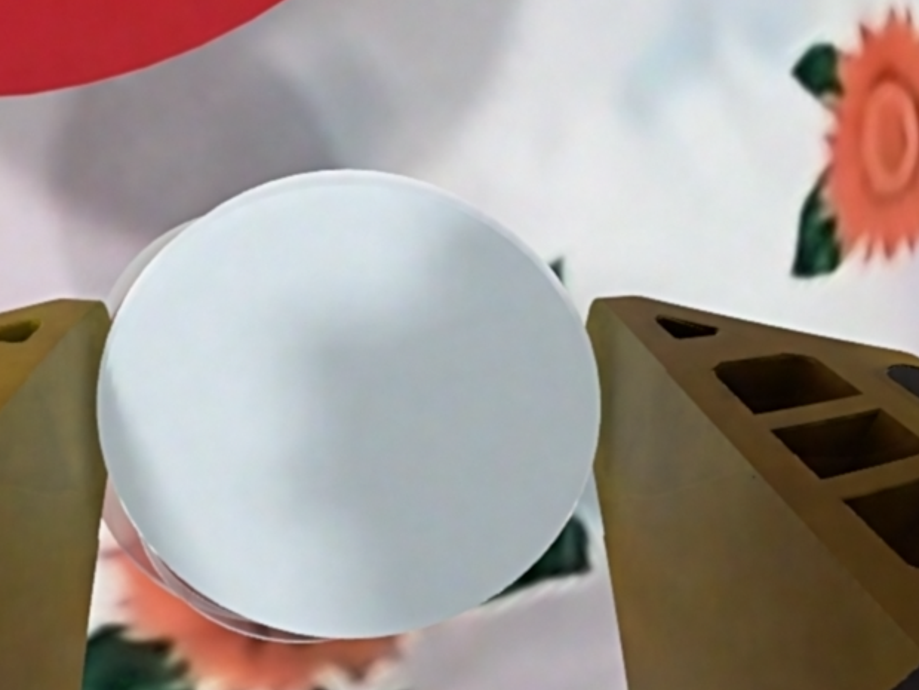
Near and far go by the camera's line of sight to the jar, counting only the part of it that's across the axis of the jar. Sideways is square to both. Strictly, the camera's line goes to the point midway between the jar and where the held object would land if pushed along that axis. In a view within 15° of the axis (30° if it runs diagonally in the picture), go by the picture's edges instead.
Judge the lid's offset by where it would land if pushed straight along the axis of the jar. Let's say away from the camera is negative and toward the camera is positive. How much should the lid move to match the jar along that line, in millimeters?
-13 mm

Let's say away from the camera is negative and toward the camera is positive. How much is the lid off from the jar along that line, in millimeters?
+13 mm

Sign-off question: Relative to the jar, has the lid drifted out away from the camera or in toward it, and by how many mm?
In toward the camera, 13 mm

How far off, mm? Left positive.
-9 mm

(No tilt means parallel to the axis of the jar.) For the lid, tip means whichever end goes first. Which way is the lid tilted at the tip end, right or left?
Right

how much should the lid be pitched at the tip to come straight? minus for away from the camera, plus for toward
+9°

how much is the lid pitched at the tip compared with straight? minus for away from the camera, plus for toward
-9°
